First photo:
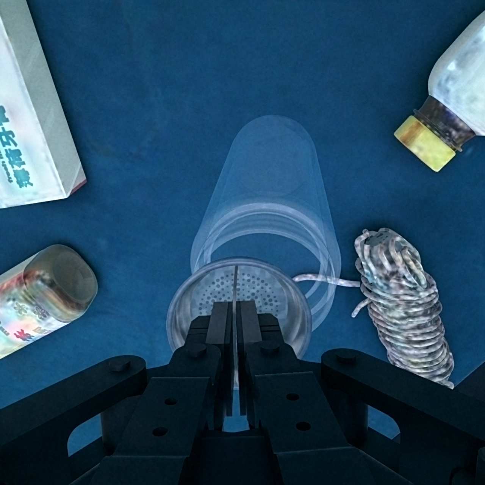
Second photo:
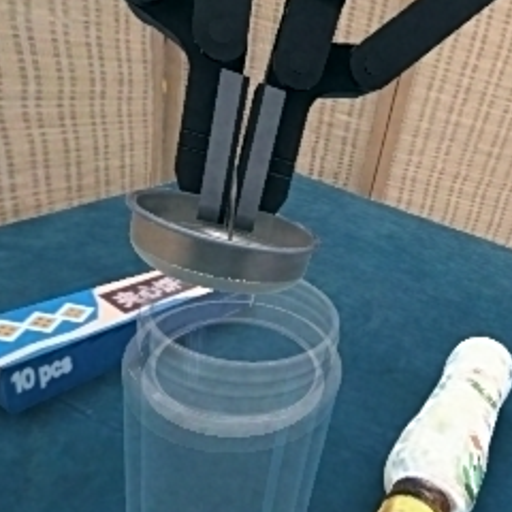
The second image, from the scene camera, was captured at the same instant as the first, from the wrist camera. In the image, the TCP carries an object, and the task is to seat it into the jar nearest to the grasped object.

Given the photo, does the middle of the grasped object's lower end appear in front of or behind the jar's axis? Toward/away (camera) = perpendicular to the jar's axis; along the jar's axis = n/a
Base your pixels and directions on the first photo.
Behind
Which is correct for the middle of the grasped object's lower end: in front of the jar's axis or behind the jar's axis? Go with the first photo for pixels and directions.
Behind
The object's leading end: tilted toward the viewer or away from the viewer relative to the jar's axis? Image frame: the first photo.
Away
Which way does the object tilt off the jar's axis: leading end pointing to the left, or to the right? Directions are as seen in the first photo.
Left
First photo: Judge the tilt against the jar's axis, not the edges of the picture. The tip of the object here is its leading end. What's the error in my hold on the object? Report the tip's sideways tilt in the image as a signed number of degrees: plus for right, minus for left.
-5°
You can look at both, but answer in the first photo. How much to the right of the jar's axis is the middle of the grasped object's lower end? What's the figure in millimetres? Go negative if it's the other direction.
-9
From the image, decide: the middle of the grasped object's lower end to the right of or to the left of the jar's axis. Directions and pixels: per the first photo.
Left
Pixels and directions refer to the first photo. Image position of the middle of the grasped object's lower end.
(238, 309)
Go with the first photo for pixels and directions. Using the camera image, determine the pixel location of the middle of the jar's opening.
(262, 291)
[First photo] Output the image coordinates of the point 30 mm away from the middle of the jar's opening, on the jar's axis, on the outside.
(259, 339)
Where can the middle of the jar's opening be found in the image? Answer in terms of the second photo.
(247, 306)
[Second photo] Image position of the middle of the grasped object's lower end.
(220, 267)
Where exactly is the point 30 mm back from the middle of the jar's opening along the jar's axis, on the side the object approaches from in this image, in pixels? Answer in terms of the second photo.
(258, 216)
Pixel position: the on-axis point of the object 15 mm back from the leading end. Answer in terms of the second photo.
(231, 218)
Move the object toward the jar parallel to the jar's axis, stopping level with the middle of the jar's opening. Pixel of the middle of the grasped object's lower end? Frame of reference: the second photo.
(217, 303)
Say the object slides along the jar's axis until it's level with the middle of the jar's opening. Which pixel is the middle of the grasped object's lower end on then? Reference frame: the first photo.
(241, 291)
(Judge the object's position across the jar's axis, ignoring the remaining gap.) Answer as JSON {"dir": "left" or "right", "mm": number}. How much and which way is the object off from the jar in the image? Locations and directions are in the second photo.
{"dir": "left", "mm": 9}
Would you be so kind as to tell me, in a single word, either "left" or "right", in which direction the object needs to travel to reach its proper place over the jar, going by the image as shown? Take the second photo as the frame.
right
